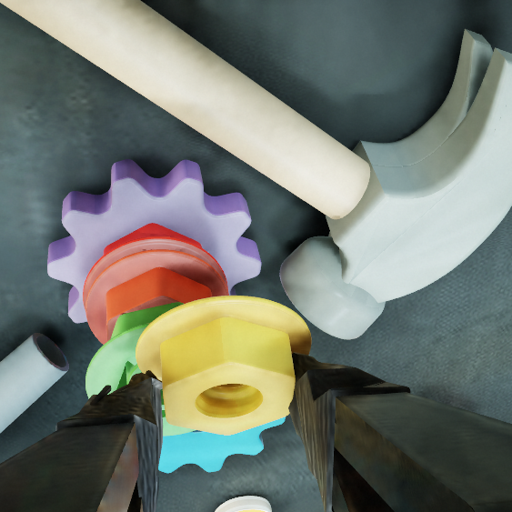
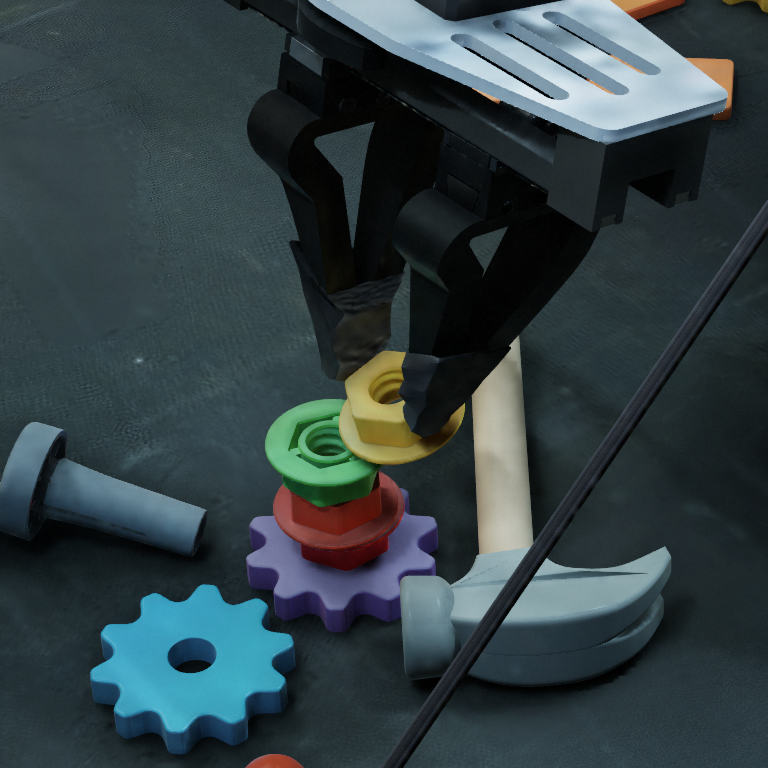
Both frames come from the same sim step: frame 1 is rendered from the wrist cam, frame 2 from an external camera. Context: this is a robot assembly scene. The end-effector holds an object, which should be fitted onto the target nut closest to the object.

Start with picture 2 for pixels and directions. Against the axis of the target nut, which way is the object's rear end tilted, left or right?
Left
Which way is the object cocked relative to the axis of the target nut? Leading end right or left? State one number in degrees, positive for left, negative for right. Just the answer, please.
-11
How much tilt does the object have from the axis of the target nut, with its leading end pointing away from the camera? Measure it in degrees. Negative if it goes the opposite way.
6
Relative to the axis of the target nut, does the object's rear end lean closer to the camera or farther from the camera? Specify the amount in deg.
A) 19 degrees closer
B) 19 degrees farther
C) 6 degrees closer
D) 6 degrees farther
C
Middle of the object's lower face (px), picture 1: [223, 347]
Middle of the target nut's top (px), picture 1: [166, 385]
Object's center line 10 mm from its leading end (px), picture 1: [227, 390]
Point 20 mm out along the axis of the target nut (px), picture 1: [173, 458]
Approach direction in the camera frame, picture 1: [-0.10, -0.66, 0.74]
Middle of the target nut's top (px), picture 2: [329, 439]
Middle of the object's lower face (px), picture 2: [402, 416]
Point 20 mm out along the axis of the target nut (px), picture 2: [325, 382]
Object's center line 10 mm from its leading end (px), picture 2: [393, 392]
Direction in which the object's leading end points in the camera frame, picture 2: [0.23, 0.66, 0.71]
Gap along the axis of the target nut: 6.6 mm
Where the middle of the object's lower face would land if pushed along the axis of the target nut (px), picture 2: [403, 435]
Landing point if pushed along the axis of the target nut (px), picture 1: [219, 325]
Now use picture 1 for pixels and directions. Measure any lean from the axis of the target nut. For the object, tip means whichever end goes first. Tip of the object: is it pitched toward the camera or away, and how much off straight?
Toward, 13°
